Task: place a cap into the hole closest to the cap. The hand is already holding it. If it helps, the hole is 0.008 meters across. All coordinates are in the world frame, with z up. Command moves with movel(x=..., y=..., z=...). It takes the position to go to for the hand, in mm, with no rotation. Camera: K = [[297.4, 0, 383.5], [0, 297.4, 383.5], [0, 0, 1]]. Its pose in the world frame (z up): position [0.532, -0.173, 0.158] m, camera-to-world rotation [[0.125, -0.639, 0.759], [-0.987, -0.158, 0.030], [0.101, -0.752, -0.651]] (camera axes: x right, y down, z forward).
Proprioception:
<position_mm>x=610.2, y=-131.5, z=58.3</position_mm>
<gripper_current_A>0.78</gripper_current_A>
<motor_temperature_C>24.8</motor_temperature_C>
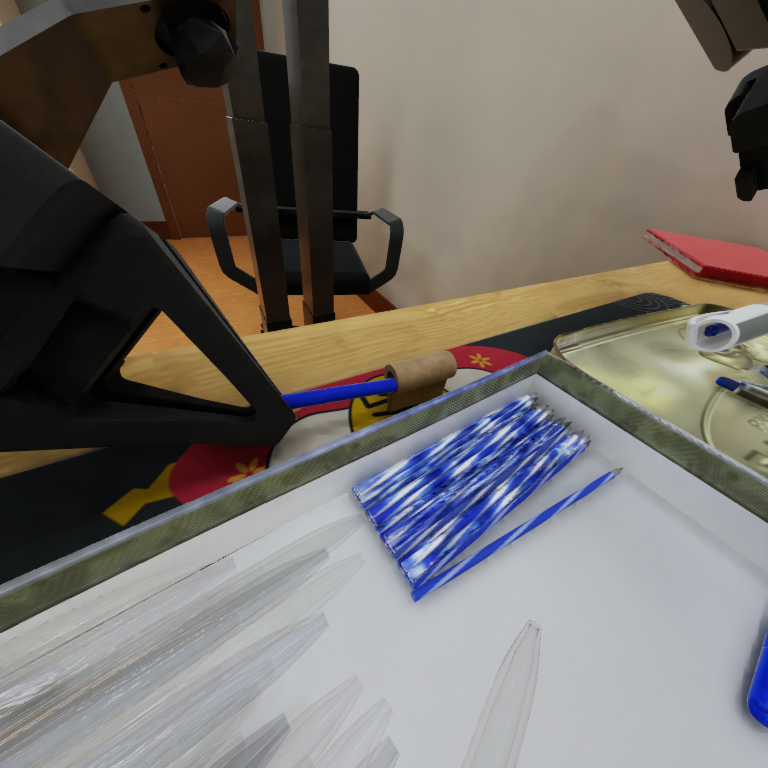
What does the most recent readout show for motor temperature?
24.8 C
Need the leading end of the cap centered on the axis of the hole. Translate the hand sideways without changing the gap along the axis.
movel(x=613.4, y=-129.3, z=58.6)
